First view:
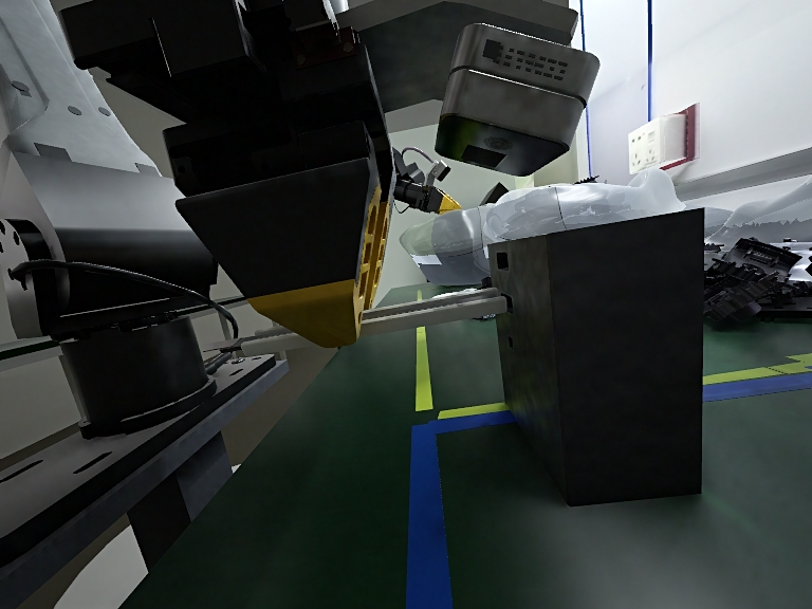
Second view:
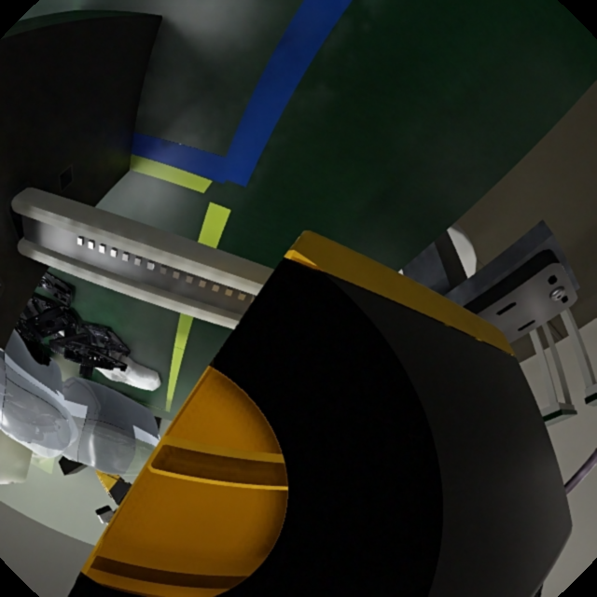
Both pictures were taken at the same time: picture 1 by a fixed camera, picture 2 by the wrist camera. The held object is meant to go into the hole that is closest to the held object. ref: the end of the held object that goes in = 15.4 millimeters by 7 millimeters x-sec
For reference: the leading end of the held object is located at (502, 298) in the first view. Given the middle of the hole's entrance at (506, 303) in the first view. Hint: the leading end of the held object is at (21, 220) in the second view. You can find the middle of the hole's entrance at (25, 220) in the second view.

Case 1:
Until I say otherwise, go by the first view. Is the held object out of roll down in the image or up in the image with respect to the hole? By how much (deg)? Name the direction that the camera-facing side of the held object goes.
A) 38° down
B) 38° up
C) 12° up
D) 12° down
D
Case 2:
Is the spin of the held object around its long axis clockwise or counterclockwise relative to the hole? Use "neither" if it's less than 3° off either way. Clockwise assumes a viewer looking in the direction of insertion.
Clockwise
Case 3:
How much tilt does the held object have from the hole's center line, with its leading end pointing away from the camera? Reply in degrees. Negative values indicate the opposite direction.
-1
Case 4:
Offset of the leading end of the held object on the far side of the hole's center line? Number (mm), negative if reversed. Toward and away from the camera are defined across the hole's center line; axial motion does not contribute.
-4.5
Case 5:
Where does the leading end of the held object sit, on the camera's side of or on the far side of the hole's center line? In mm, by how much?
4.5 mm to the camera's side
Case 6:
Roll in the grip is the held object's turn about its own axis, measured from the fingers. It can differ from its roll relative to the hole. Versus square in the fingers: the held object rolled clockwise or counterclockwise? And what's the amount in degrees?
10° clockwise
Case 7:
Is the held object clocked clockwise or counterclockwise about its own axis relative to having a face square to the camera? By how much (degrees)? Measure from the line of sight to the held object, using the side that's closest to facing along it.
24° clockwise
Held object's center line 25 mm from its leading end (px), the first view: (444, 308)
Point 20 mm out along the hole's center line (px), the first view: (461, 309)
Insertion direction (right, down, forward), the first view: [0.99, -0.15, -0.07]
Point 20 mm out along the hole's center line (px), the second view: (81, 242)
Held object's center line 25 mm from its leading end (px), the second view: (101, 249)
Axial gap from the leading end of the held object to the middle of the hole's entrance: 2.8 mm
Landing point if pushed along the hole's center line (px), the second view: (14, 217)
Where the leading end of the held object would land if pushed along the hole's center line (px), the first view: (508, 297)
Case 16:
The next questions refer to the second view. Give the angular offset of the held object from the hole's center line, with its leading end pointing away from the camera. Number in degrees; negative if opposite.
-1
